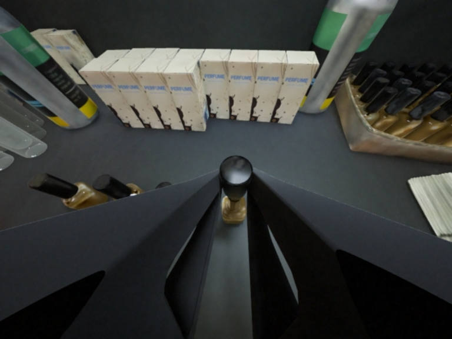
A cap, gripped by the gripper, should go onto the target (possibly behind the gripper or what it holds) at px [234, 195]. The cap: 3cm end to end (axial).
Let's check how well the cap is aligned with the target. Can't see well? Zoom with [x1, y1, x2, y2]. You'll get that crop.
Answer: [200, 130, 300, 230]
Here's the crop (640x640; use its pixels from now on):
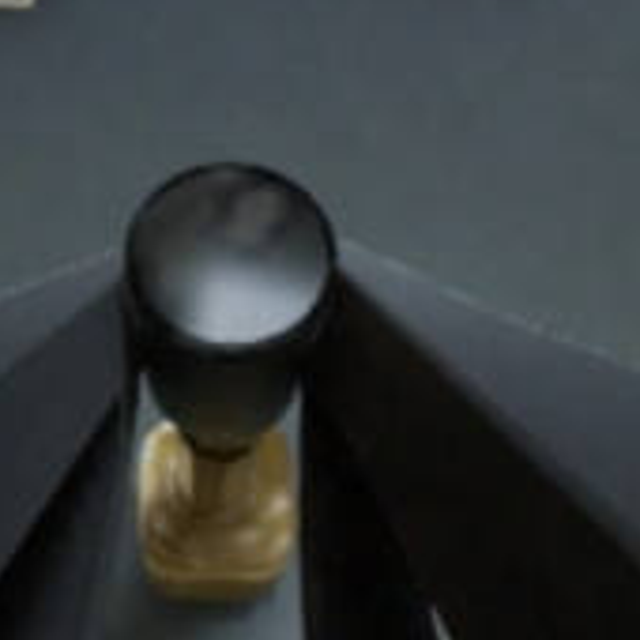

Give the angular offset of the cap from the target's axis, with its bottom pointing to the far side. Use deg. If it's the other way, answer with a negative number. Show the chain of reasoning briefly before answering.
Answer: If it were straight, the cap would be seen about 23° from end-on
It's seen about 16° from end-on
Its top leans 23 - 16 = 7° to the near side, so its bottom points to the far side
Answer: +7

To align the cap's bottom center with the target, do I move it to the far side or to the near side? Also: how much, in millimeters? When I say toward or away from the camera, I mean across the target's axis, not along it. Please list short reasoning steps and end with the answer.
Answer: Bottom at (222, 368), target at (221, 419)
Gap along the axis ≈ 23.9 mm
Pushed straight on, it lands at (217, 444)
Its miss has a component of 24.9 px to the near side
Scale that way ≈ 7.54 px/mm
Offset = 24.9 / 7.54 = 3.3 mm
Answer: Far side, 3.3 mm

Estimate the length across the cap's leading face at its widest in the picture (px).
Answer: 154 px

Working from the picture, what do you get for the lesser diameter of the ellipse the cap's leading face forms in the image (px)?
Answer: 148 px

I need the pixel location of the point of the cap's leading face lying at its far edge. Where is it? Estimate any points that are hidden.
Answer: (227, 297)

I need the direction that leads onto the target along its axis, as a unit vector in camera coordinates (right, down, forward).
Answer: [0.03, 0.52, 0.86]

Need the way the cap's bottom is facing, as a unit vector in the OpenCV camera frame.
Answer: [0.04, 0.41, 0.91]
